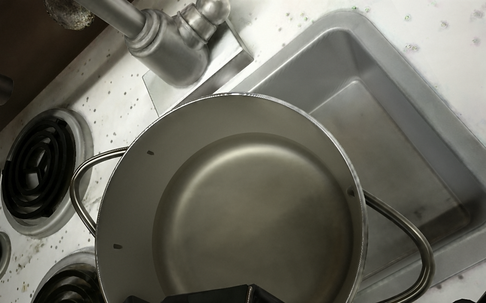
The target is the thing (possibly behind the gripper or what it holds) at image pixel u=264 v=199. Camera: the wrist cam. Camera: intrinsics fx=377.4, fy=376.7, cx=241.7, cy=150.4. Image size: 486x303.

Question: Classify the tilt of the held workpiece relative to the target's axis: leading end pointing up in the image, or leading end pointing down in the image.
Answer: Down

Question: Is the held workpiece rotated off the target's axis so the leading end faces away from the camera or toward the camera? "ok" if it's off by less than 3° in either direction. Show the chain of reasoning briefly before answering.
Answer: If it were straight, the held workpiece would be seen about 28° from end-on
It's seen about 16° from end-on
Its tail end leans 28 - 16 = 12° toward the camera, so its leading end points away from the camera
Final answer: Away

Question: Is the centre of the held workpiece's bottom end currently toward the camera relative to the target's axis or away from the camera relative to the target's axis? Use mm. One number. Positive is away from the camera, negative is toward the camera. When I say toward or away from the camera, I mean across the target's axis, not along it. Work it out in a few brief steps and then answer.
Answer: Leading end at [252, 233], target at [264, 199]
Gap along the axis ≈ 30.1 mm
Pushed straight in, it lands at [273, 236]
Its miss has a component of 16.3 px toward the camera
Scale that way ≈ 1.33 px/mm
Offset = 16.3 / 1.33 = 12.3 mm
Final answer: -12.3

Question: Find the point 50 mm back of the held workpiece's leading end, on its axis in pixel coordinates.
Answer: [225, 225]

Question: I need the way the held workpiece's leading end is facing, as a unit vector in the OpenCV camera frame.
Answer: [0.29, 0.28, 0.92]

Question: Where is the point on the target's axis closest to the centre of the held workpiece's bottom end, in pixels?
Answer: [243, 193]

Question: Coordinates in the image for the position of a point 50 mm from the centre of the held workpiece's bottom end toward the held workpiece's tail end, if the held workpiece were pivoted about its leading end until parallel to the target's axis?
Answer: [205, 228]
